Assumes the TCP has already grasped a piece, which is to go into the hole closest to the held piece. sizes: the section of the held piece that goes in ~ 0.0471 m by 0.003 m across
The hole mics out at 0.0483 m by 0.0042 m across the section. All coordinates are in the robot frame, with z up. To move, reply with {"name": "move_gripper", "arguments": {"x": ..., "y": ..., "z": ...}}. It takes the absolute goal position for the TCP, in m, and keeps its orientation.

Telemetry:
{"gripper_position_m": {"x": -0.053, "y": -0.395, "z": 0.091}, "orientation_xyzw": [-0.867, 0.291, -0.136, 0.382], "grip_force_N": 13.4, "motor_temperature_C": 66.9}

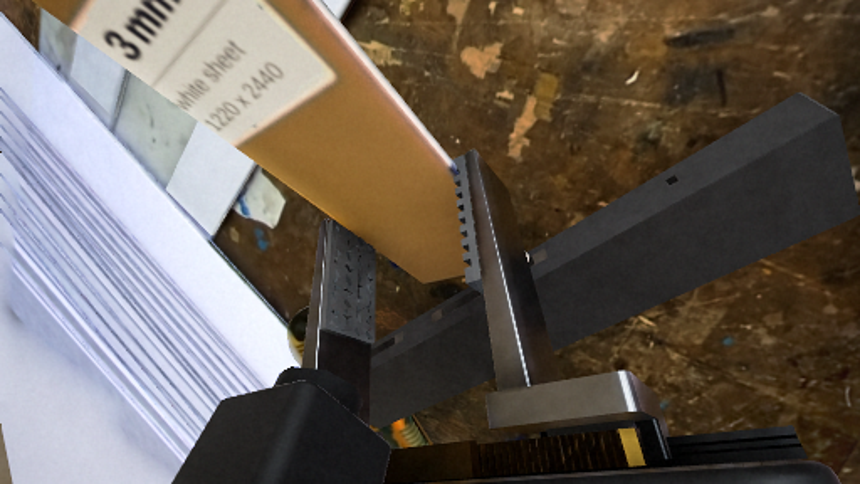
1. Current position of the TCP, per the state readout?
{"x": -0.053, "y": -0.395, "z": 0.091}
